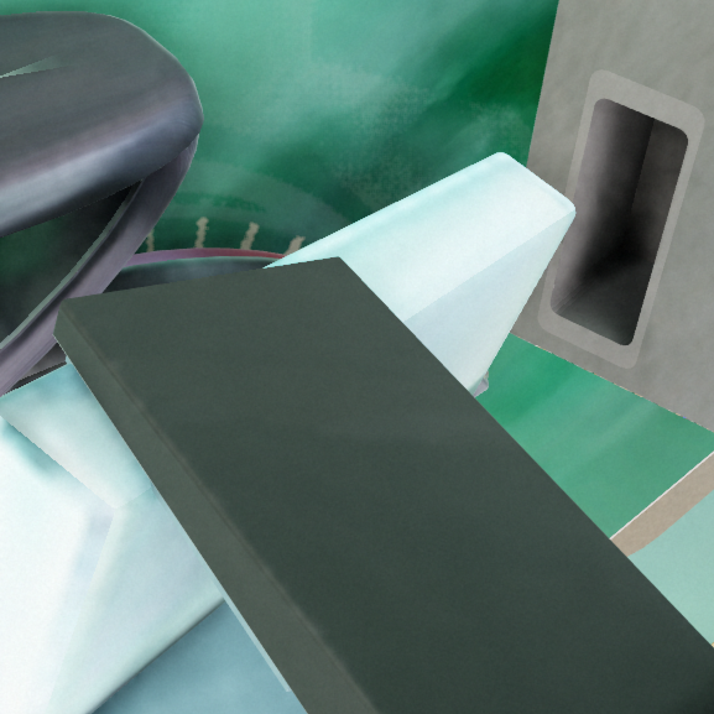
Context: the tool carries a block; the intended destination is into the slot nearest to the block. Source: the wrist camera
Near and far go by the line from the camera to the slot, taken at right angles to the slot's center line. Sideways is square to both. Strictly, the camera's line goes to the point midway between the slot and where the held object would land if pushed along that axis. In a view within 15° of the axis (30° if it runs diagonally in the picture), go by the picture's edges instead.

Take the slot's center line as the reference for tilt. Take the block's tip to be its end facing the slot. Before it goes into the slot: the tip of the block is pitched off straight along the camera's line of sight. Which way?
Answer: Away from the lens

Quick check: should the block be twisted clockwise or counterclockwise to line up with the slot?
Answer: counterclockwise

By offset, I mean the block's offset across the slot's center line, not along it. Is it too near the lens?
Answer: No

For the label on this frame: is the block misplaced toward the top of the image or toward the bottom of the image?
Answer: Top

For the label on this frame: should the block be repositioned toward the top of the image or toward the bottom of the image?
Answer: Bottom

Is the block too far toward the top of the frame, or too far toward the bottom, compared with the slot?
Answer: Too far toward the top
